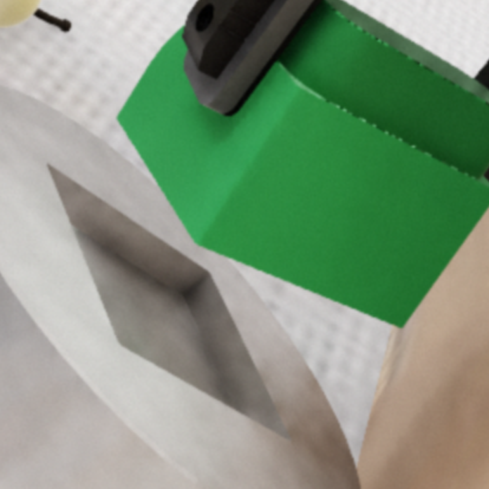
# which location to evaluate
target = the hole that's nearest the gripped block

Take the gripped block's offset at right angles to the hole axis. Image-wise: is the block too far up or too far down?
Too far up
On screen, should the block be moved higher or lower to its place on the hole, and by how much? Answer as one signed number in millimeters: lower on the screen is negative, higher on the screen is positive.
-1 mm
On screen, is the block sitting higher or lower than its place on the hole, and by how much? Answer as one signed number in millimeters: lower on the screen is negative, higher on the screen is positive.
+1 mm
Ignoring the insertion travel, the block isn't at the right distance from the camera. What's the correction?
Bring it closer to the camera.
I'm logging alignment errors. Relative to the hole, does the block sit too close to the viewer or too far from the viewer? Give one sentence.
It sits too far from the viewer.
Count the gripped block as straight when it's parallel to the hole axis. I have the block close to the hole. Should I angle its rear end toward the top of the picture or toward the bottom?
Bottom
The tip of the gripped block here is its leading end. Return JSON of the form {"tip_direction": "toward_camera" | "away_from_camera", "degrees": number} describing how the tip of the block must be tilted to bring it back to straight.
{"tip_direction": "toward_camera", "degrees": 3}
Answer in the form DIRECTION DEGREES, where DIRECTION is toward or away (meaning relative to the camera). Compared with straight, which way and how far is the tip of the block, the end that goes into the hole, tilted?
away 3
